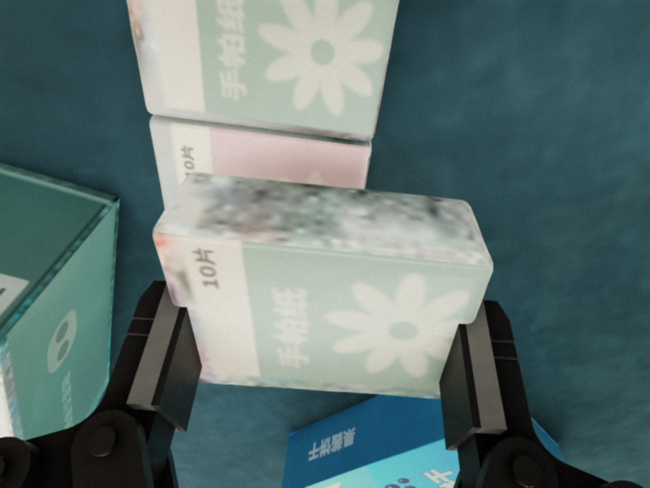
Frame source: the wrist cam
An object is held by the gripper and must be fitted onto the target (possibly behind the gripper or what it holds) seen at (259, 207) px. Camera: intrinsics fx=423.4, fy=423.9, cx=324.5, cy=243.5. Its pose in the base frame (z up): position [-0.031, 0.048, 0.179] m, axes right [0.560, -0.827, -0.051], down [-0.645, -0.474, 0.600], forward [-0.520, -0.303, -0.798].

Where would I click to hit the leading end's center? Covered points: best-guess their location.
(326, 257)
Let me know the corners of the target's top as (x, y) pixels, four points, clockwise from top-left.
(148, 121), (370, 146), (348, 275), (169, 255)
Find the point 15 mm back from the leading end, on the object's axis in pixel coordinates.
(323, 294)
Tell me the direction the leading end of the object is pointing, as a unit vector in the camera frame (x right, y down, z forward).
[0.06, -0.62, 0.78]
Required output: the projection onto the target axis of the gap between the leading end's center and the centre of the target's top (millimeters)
29.7
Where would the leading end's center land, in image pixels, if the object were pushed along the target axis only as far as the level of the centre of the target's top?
(330, 202)
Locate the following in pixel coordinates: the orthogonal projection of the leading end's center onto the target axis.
(241, 260)
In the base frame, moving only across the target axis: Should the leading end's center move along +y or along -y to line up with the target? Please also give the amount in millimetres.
19.4 mm +y
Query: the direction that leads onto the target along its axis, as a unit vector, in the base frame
[0.00, 0.00, -1.00]
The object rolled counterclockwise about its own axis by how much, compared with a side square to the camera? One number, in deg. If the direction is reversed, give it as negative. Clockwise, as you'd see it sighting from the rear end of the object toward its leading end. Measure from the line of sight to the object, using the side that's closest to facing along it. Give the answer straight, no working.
+2
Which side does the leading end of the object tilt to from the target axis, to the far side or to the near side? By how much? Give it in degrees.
1° to the near side
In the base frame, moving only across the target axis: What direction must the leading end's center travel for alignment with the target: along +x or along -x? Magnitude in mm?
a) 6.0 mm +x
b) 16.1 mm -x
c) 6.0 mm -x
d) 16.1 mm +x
b
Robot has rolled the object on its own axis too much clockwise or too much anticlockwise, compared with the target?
anticlockwise
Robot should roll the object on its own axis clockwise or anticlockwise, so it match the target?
clockwise
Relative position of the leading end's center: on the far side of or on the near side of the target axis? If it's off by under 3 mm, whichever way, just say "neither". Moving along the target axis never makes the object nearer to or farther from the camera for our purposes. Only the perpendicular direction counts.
near side
